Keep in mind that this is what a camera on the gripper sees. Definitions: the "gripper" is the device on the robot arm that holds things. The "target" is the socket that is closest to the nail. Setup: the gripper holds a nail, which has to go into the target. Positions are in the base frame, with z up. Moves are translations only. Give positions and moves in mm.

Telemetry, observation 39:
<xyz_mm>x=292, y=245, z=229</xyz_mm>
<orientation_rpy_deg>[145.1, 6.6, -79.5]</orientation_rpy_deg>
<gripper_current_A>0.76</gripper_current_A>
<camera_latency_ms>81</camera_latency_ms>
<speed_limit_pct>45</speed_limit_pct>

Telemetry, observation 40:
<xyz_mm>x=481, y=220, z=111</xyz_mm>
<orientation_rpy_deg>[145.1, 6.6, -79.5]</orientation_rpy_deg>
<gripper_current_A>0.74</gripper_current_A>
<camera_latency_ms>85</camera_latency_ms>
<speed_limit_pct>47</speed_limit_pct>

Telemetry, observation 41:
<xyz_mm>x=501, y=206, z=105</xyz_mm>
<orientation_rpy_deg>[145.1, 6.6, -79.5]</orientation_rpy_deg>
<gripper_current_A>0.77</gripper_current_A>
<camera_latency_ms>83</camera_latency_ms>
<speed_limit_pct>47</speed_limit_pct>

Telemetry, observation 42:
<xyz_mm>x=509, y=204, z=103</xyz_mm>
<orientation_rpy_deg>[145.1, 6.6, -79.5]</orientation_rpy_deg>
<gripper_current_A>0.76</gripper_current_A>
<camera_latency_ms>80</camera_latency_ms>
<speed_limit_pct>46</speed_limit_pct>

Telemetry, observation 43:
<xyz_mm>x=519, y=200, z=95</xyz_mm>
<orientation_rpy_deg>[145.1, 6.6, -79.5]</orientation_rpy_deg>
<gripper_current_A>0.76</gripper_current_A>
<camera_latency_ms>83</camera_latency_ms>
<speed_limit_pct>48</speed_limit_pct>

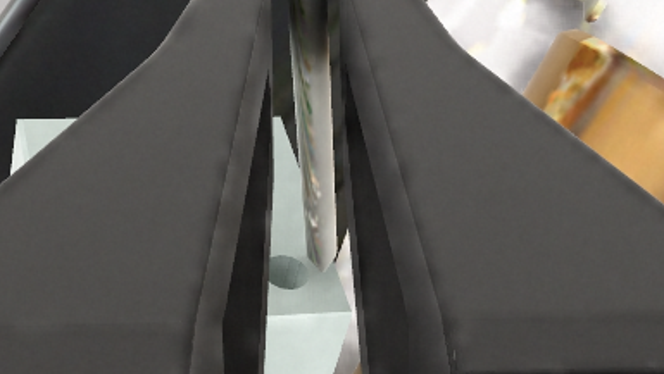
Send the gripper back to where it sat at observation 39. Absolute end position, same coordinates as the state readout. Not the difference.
x=292, y=245, z=229
